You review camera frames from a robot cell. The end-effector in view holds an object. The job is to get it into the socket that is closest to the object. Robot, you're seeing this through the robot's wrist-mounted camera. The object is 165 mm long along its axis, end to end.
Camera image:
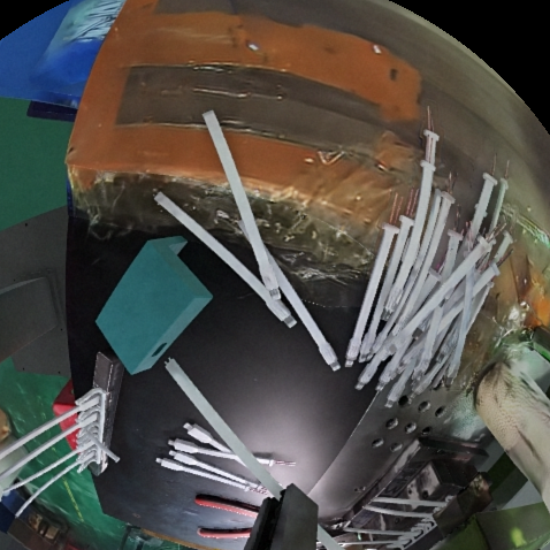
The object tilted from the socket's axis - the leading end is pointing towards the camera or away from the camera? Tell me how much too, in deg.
5° away
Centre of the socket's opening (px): [159, 349]
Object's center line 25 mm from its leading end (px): [198, 397]
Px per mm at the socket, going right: 2.0
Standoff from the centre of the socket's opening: 6.0 mm
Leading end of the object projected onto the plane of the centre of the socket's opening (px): [160, 350]
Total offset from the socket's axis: 2.2 mm
